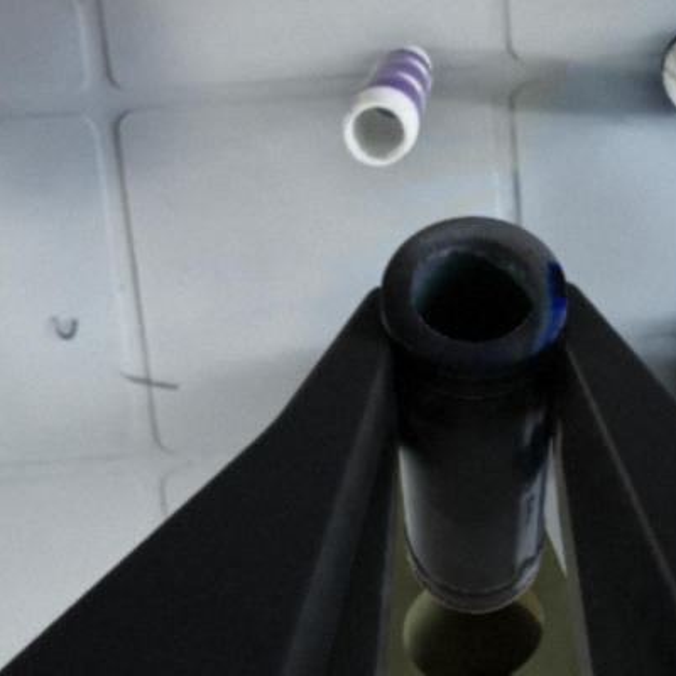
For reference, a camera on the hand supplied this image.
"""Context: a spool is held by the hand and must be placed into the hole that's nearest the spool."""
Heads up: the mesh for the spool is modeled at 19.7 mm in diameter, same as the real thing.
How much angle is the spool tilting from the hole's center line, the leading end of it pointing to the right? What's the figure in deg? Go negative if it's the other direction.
-3
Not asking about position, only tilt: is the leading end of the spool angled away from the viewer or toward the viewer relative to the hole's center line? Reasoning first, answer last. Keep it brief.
If it were straight, the spool would be seen about 51° from end-on
It's seen about 24° from end-on
Its back end leans 51 - 24 = 27° toward the viewer, so its leading end points away from the viewer
Answer: away
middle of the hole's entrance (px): (473, 623)
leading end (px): (474, 536)
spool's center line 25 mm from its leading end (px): (474, 445)
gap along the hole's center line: 13.7 mm
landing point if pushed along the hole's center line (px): (485, 620)
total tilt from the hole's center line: 28°
